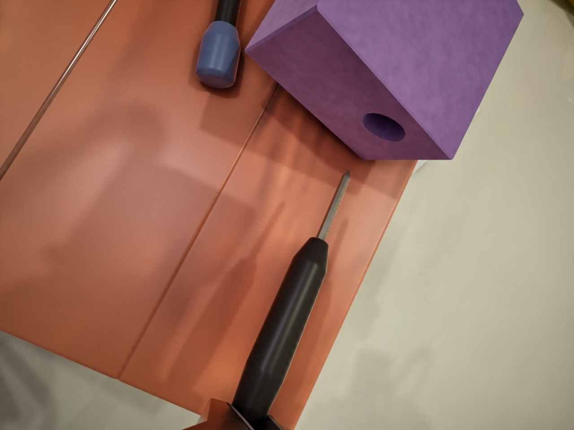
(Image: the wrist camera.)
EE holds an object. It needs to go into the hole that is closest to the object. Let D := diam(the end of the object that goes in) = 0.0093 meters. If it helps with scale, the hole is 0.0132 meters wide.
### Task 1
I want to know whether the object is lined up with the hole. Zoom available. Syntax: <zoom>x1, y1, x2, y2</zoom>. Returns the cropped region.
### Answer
<zoom>190, 30, 470, 310</zoom>
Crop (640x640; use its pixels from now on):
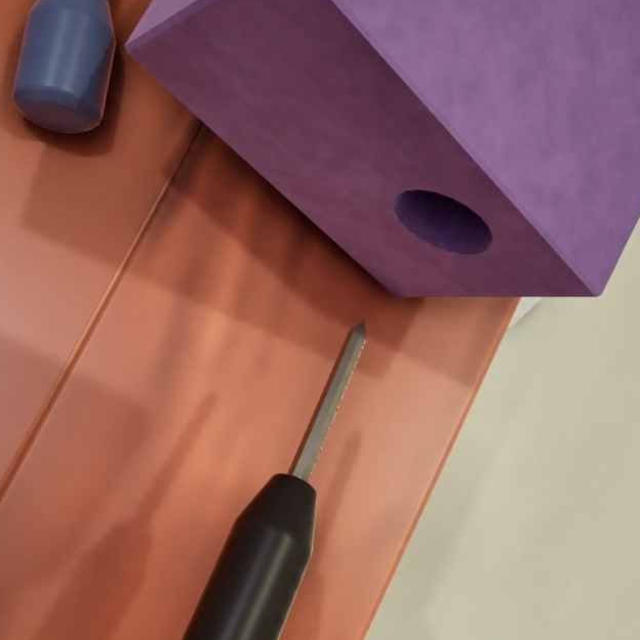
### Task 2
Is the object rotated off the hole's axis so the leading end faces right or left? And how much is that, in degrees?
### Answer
left, 5 deg
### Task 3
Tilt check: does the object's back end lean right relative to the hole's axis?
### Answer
yes
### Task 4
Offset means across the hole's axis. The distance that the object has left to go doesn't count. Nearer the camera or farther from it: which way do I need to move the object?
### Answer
Farther from it.
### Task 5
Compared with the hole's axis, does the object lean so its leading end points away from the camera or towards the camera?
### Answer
away
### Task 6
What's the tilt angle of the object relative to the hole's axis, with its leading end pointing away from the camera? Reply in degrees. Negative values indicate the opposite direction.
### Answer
10
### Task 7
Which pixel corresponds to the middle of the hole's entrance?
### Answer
[441, 223]
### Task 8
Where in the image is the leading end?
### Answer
[364, 319]
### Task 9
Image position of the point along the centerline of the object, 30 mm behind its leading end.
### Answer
[269, 544]
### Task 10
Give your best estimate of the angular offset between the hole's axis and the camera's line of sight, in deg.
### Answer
63 deg
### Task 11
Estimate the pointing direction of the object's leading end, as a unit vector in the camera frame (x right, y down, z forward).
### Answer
[0.40, -0.86, 0.32]
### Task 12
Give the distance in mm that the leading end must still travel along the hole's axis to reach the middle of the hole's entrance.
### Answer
16.0 mm
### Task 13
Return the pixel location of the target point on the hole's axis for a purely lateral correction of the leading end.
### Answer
[383, 332]
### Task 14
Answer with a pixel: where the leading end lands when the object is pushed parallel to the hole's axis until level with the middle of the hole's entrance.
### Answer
[423, 209]
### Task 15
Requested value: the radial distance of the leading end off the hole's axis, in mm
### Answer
3.0 mm
